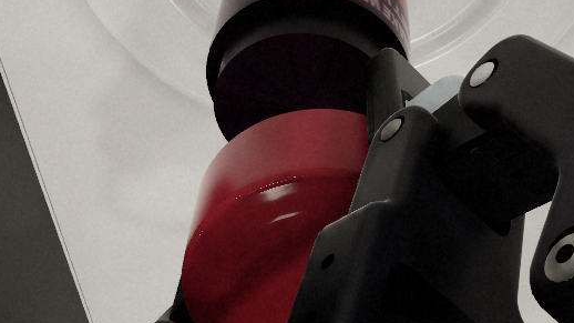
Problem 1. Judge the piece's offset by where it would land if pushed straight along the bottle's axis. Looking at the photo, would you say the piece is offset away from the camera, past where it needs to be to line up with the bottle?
Yes

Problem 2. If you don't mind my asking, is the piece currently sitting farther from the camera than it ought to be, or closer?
farther

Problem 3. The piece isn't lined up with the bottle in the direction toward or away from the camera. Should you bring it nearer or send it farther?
Nearer

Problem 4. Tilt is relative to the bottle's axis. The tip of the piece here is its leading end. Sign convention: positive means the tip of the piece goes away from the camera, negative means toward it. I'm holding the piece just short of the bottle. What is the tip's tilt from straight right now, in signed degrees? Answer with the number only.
9

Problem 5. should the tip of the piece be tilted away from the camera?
no

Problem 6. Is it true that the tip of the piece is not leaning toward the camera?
Yes

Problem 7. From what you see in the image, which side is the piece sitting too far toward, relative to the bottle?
The right

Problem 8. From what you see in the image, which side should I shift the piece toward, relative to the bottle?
The left

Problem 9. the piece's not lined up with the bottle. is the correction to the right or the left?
to the left

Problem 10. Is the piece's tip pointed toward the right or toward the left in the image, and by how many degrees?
Toward the left, 3°

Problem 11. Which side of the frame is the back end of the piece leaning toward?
Right
